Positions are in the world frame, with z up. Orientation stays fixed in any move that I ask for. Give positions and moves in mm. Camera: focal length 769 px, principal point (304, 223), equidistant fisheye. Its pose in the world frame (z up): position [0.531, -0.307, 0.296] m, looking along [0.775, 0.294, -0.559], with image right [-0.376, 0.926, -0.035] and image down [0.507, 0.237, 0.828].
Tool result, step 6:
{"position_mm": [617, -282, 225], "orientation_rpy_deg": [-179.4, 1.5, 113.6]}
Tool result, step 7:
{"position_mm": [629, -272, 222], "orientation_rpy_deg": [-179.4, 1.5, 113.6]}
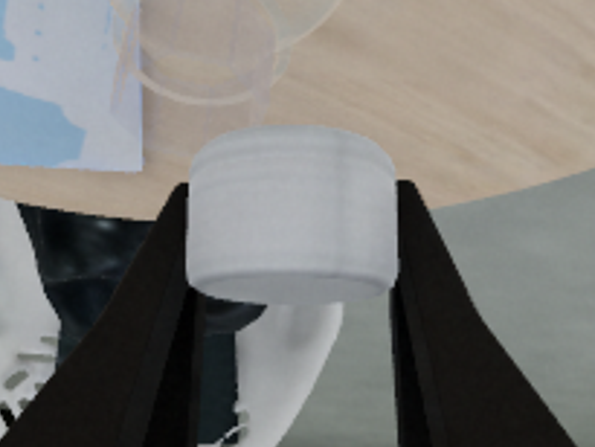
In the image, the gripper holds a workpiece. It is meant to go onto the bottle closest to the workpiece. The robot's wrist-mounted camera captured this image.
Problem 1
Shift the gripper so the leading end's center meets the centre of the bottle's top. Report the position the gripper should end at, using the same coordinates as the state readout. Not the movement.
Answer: [633, -289, 215]
